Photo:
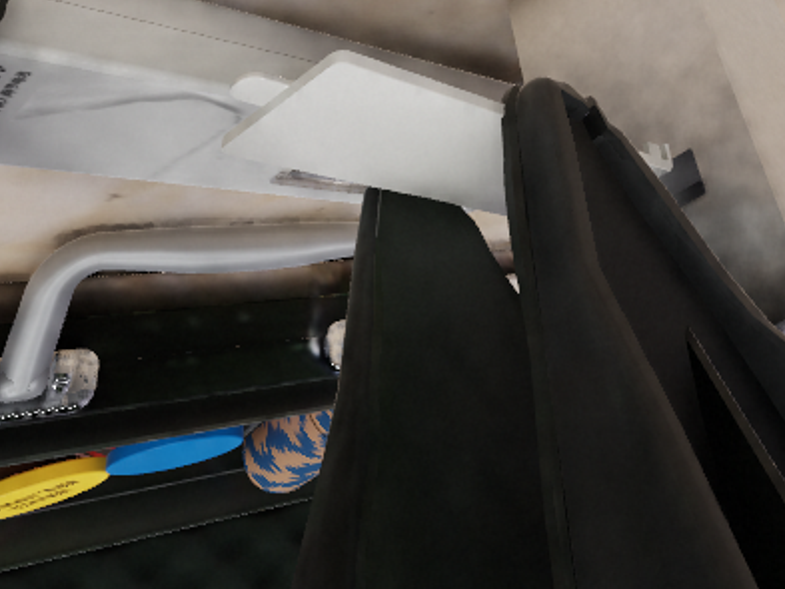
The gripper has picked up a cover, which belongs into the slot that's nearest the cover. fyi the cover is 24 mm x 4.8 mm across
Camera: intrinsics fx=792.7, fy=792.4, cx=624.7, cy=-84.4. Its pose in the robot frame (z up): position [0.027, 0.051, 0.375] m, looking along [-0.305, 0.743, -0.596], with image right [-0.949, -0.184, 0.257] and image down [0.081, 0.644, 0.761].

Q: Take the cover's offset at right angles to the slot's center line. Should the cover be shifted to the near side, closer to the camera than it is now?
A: No

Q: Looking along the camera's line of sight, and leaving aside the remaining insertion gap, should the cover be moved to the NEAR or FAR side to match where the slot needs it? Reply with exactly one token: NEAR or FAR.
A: FAR

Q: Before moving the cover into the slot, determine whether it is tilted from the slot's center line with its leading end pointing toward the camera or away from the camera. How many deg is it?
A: 1° toward

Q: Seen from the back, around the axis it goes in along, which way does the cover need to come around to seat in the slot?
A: Counterclockwise

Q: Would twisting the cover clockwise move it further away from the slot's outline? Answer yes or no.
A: Yes

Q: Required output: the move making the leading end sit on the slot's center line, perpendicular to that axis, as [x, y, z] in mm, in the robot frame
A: [1.9, 2.5, 0.6]

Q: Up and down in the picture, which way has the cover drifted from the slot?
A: Up

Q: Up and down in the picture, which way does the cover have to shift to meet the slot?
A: Down

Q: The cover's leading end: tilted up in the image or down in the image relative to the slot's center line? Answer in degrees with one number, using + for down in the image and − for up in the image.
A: 5

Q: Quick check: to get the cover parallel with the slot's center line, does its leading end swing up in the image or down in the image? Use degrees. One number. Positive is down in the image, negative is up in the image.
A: -5

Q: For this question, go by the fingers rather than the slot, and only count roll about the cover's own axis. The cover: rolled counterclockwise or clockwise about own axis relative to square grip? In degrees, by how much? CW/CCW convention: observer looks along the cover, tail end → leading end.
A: 1° clockwise

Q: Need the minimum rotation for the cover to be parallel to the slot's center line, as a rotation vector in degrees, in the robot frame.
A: [-3, -4, 2]
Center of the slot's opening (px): x=639, y=204
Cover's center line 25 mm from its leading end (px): x=505, y=156
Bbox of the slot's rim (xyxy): [579, 147, 706, 258]
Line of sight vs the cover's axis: 42°
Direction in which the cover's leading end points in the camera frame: [0.63, 0.41, 0.66]
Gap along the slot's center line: 9.6 mm
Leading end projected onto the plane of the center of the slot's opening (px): x=651, y=193
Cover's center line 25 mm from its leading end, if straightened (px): x=503, y=172
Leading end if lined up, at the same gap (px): x=603, y=199
